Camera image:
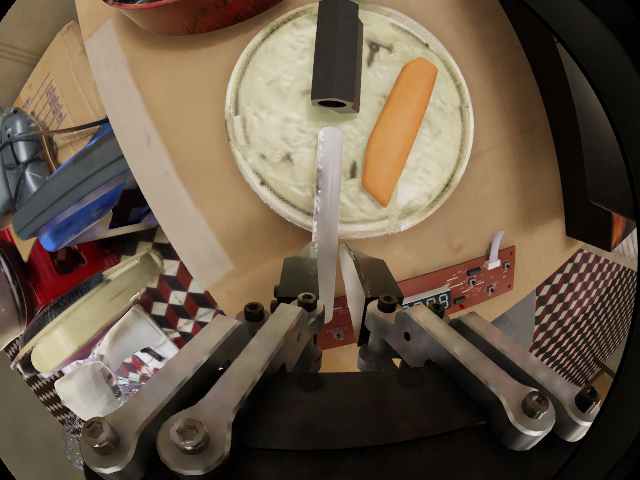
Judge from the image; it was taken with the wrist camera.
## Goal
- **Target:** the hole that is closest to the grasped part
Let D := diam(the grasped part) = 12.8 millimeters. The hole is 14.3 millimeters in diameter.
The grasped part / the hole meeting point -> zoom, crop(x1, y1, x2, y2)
crop(240, 70, 400, 230)
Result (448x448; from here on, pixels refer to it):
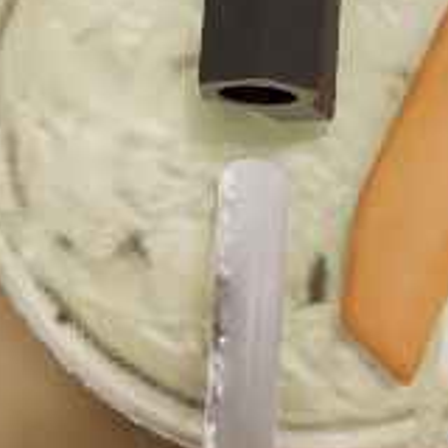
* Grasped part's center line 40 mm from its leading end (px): (243, 380)
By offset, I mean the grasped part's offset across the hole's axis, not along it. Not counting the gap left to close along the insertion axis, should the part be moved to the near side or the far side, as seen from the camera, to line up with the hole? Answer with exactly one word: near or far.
near
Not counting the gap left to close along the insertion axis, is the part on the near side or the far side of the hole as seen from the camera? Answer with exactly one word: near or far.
far
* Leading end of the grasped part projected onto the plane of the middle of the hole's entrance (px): (260, 103)
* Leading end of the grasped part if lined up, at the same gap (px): (252, 163)
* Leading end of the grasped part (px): (255, 168)
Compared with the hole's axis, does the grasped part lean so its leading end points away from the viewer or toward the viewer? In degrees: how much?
Away, 11.3°
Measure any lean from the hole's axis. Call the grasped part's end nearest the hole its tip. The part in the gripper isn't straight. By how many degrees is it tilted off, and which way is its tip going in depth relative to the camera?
11.3°, tip away from the camera
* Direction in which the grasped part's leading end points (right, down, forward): [0.06, -1.00, -0.06]
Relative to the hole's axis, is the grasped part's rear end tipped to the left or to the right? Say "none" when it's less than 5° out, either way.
none
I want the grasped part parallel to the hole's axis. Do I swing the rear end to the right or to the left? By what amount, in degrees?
Left, 0.7°
